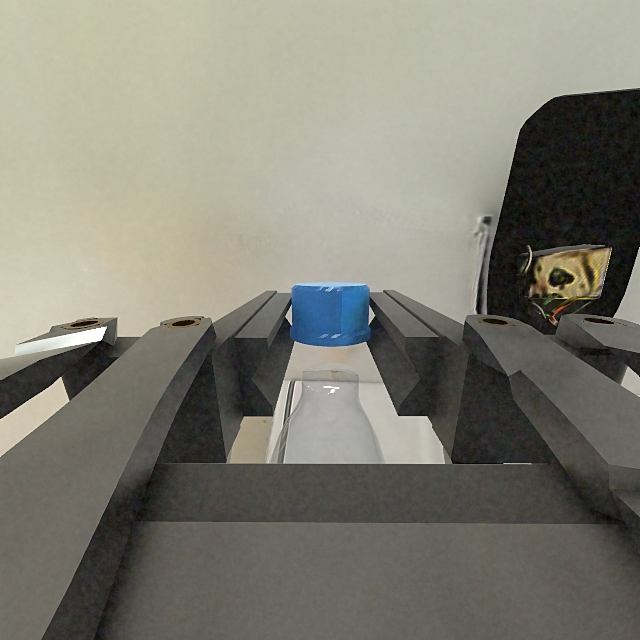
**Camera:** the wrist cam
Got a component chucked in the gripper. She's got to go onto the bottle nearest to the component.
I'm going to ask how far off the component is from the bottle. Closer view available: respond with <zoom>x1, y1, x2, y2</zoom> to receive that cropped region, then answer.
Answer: <zoom>250, 280, 420, 450</zoom>
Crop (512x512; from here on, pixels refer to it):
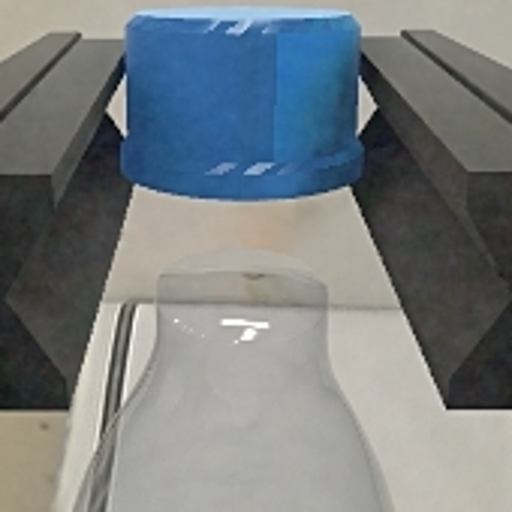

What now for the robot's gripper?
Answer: Swing the component's top 7° toward the viewer, pivoting on its bottom. Shift the component 0.0030 m away from the viewer. Then guide it straight on.
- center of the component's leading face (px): (241, 165)
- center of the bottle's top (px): (241, 288)
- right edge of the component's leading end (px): (361, 166)
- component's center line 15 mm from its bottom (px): (241, 56)
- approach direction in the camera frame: [-0.01, 0.95, 0.32]
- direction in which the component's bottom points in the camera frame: [0.00, 0.98, 0.20]

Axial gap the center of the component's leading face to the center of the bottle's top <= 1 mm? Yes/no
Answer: no
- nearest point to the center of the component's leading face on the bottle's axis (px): (244, 157)
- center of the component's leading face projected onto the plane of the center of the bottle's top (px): (238, 299)
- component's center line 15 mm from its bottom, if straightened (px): (243, 59)
